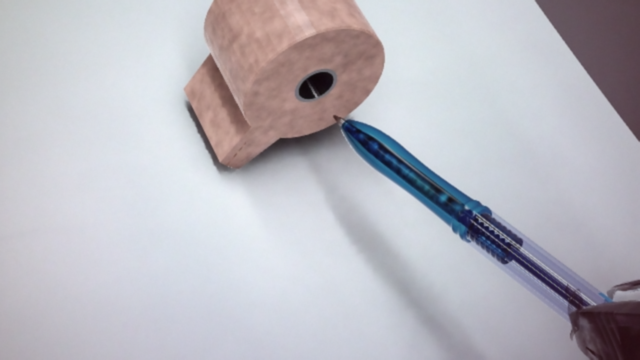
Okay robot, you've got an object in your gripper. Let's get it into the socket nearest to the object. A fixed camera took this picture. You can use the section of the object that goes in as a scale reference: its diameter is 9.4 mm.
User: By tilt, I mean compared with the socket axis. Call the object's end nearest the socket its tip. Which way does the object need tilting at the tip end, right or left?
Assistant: Right
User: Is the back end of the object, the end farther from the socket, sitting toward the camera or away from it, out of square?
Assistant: Toward the camera
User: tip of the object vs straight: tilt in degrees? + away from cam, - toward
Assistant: +4.5°
